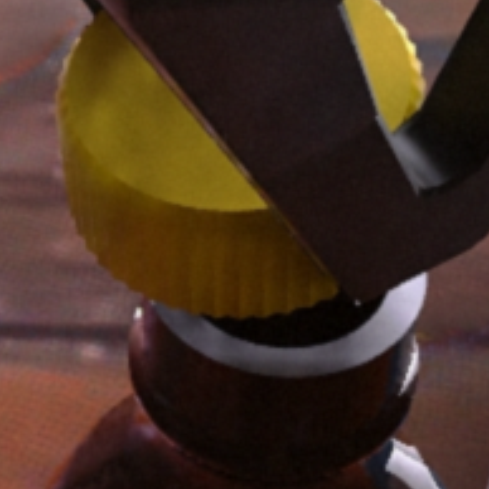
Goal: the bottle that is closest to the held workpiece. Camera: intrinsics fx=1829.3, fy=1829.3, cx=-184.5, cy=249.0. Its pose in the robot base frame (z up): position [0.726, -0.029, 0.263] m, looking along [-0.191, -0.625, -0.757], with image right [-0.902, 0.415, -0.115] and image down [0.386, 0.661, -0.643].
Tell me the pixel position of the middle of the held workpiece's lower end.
[238, 178]
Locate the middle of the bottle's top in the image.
[281, 264]
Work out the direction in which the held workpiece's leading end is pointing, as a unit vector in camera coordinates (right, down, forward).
[0.20, 0.59, 0.78]
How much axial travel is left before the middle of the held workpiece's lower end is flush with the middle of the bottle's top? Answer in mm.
4.4 mm
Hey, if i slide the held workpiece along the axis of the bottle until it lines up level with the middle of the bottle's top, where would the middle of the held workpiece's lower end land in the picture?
[235, 209]
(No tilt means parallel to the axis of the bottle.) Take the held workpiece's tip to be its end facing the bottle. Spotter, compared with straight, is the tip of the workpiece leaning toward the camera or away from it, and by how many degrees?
Away from the camera, 4°
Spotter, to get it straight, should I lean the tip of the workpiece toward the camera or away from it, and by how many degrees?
Toward the camera, 4°
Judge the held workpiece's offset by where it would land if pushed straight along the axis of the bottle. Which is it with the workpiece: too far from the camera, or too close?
Too far from the camera, 6.1 mm.
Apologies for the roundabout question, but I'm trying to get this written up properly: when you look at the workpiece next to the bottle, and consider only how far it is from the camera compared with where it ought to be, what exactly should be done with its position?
Move it closer to the camera
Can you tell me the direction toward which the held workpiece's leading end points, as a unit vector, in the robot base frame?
[-0.10, -0.02, -0.99]
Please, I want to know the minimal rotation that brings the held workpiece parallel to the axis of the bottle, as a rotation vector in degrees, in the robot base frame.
[1, -6, 0]
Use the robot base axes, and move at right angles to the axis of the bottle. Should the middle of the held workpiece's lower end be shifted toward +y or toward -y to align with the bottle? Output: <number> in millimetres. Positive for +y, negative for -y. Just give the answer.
7.6
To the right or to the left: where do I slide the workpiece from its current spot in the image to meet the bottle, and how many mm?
To the right, 4.6 mm
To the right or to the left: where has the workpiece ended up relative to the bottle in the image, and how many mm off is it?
To the left, 4.6 mm
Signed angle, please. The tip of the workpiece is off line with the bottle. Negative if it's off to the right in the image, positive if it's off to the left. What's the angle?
-4°
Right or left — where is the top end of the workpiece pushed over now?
It is pushed over to the left.
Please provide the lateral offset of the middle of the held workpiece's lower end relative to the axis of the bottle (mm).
7.6 mm
